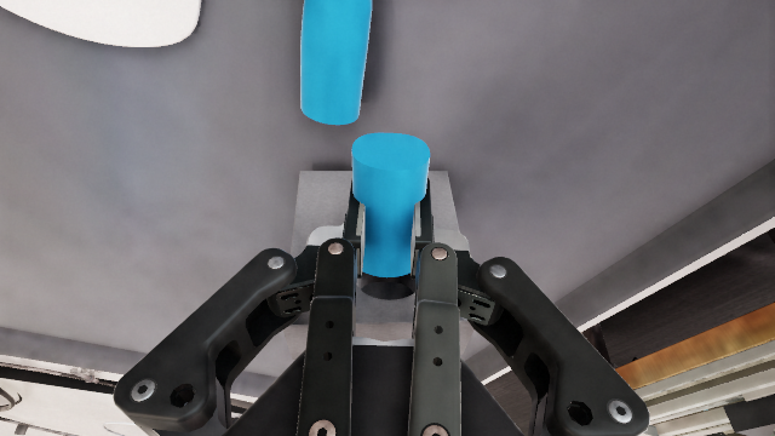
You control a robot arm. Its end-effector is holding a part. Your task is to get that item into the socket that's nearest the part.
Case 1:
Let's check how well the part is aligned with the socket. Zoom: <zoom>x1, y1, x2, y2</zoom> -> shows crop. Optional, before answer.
<zoom>250, 130, 490, 370</zoom>
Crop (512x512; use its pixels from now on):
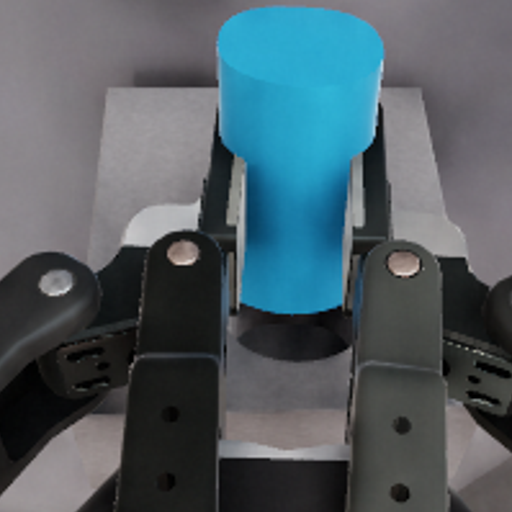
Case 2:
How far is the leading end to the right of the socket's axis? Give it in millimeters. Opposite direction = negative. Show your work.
Leading end at x=290, y=269, socket at x=296, y=311
Gap along the axis ≈ 11.6 mm
Pushed straight in, it lands at x=288, y=298
Its miss has a component of 8.9 px left
Scale that way ≈ 4.51 px/mm
Offset = 8.9 / 4.51 = 2.0 mm
=> -2.0
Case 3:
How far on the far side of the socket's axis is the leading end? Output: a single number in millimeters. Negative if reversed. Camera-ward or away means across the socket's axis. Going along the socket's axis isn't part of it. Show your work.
Leading end at x=290, y=269, socket at x=296, y=311
Gap along the axis ≈ 11.6 mm
Pushed straight in, it lands at x=288, y=298
Its miss has a component of 12.1 px to the far side
Scale that way ≈ 3.83 px/mm
Offset = 12.1 / 3.83 = 3.2 mm
=> 3.2
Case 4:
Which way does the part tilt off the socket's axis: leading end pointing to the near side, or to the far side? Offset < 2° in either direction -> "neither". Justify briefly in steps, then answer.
Leading end at x=290, y=269
50 mm back along its center line: x=306, y=80
If it were straight, that would be at x=305, y=100
The difference has a component of 21.8 px to the far side
At about 4.02 px/mm, that's 21.8 / 4.02 = 5.4 mm
Its rear end leans asin(5.4 / 50) = 6° that way, so its leading end points to the near side
=> near side
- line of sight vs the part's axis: 41°
